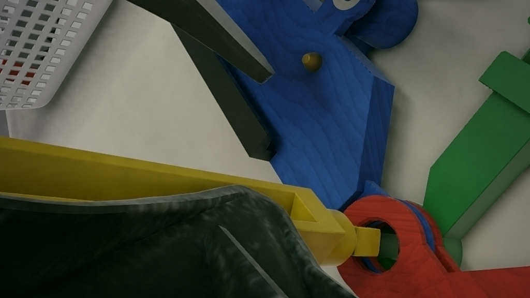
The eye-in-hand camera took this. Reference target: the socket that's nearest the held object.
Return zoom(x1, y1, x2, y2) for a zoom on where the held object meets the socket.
zoom(300, 158, 440, 298)
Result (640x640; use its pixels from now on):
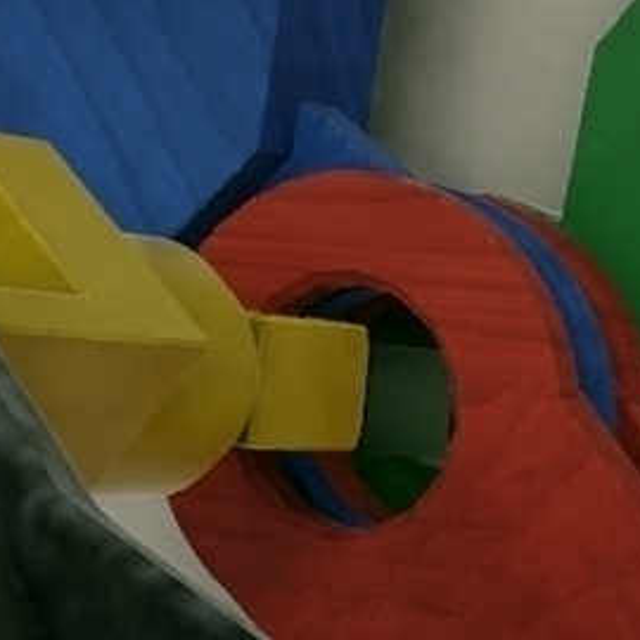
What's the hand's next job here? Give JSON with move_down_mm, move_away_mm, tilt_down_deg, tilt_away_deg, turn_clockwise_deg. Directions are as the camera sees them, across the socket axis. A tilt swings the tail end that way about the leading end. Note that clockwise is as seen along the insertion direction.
{"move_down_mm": 1.9, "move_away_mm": -1.8, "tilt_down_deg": -1, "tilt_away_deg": 0, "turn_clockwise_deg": 0}
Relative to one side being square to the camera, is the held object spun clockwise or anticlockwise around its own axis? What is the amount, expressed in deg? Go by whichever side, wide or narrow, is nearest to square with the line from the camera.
5° clockwise
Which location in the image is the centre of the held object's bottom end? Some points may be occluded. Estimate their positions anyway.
(296, 375)
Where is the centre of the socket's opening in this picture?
(338, 404)
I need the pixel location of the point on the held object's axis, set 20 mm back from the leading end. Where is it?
(135, 365)
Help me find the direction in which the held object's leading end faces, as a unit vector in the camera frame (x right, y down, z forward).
[0.70, 0.16, 0.70]
